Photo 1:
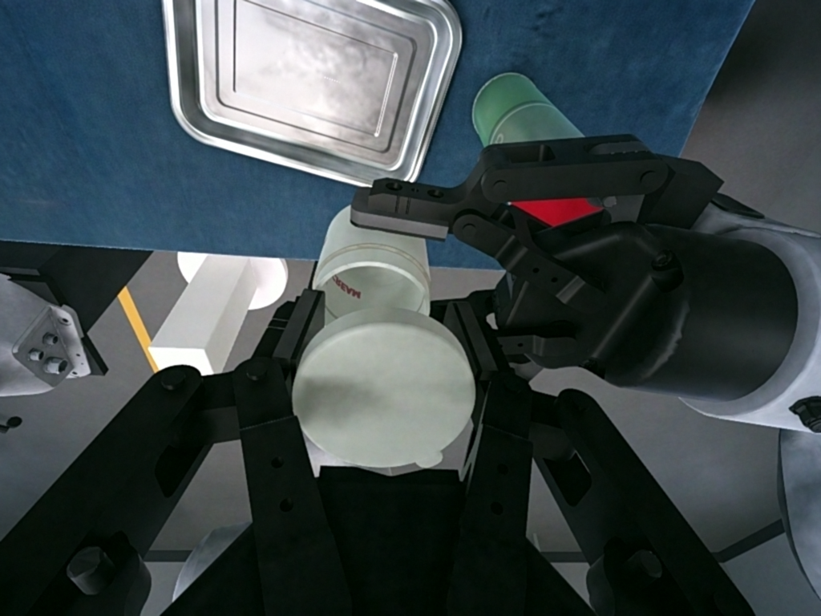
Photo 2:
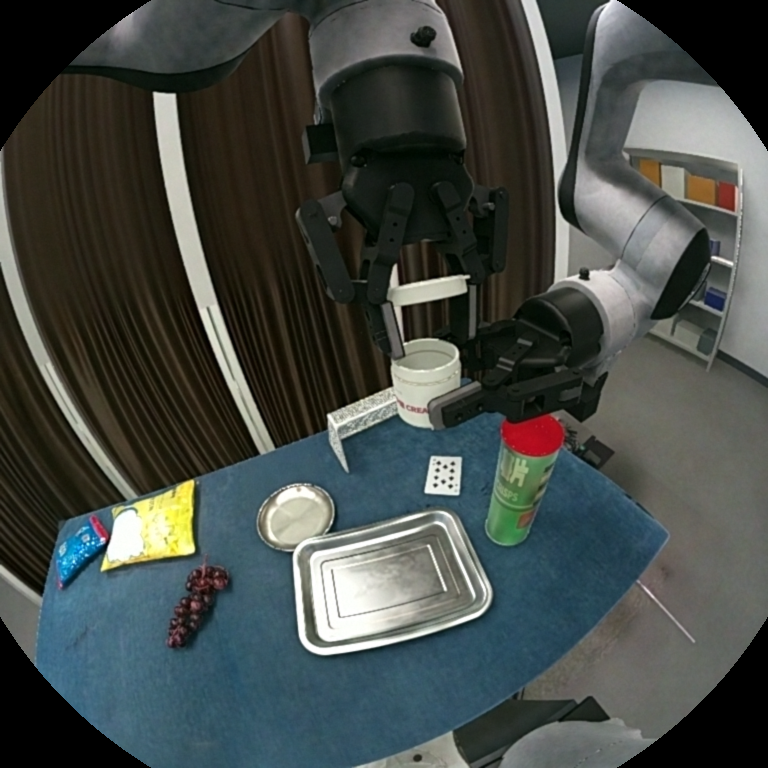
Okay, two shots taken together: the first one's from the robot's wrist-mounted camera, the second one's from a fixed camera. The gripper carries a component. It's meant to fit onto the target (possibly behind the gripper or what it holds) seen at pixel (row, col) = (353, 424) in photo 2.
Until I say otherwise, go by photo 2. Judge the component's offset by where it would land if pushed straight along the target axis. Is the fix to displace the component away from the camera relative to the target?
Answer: No

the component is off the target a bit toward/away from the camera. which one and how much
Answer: away, 6 mm

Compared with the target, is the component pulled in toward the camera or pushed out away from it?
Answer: Pushed out

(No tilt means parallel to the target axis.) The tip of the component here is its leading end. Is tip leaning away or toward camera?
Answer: toward

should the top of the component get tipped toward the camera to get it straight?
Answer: yes

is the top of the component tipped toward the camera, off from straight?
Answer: no

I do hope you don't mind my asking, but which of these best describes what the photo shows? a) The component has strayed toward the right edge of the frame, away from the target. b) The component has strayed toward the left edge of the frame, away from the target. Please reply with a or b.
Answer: a

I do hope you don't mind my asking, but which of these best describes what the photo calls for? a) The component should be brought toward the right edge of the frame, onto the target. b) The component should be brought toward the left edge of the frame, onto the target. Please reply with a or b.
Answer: b

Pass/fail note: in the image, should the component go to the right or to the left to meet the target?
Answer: To the left

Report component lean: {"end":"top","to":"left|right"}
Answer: {"end":"top","to":"left"}
